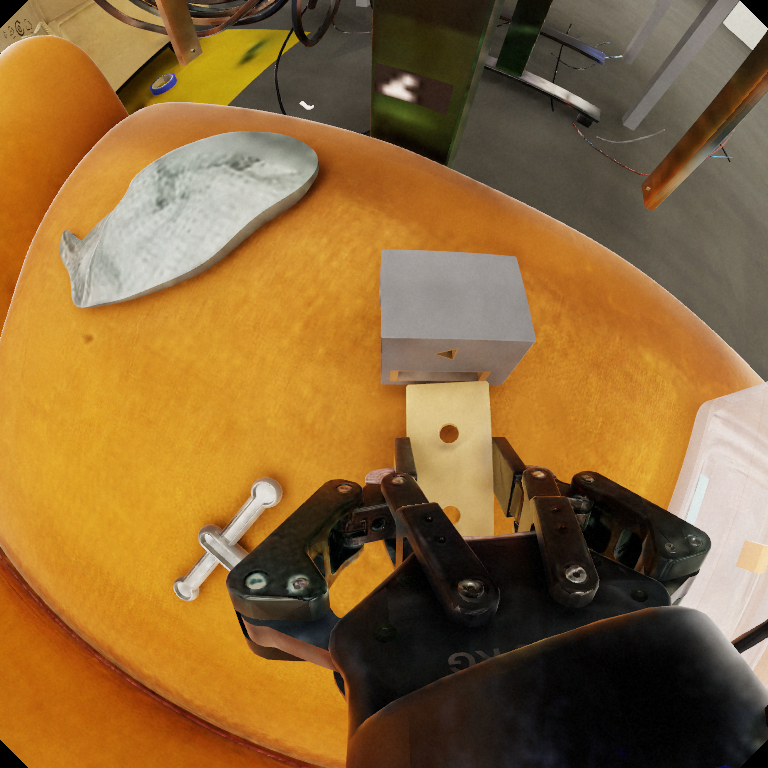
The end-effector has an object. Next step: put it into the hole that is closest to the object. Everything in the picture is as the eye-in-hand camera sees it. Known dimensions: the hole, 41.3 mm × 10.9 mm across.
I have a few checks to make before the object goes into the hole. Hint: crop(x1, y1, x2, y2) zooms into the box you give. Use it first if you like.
crop(350, 350, 590, 590)
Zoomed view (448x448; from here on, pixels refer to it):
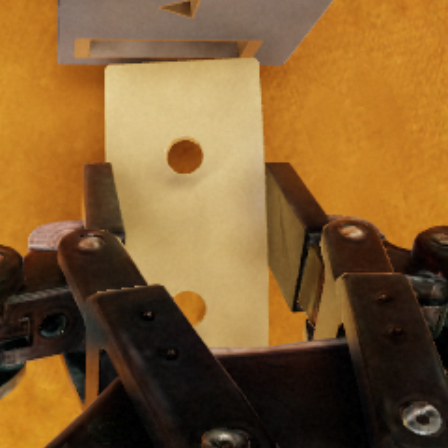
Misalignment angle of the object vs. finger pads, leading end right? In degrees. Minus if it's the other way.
0
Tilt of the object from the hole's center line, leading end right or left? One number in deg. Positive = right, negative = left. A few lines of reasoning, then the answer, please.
Leading end at (181, 65)
50 mm back along its center line: (187, 258)
If it were straight, that would be at (191, 257)
The difference has a component of 4.3 px left
At about 4.05 px/mm, that's 4.3 / 4.05 = 1.1 mm
Its tail end leans asin(1.1 / 50) = 1° that way, so its leading end points right
=> 1
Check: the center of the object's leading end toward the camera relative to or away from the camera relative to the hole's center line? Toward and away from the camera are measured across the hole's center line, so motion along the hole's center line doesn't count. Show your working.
Leading end at (181, 65), hole at (168, 49)
Gap along the axis ≈ 3.6 mm
Pushed straight in, it lands at (180, 53)
Its miss has a component of 4.4 px away from the camera
Scale that way ≈ 1.48 px/mm
Offset = 4.4 / 1.48 = 3.0 mm
=> Away
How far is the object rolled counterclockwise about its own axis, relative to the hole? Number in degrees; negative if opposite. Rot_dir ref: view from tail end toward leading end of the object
12
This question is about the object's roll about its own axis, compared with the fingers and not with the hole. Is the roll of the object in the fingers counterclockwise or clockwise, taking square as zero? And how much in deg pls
12° counterclockwise
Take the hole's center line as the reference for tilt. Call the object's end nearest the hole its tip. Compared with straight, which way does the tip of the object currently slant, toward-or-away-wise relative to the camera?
Toward the camera
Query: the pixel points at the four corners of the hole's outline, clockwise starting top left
(90, 40), (249, 41), (239, 58), (88, 56)
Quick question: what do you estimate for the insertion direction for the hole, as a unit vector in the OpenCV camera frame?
[0.00, -0.93, 0.38]
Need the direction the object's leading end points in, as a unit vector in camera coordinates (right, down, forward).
[0.01, -0.96, 0.27]
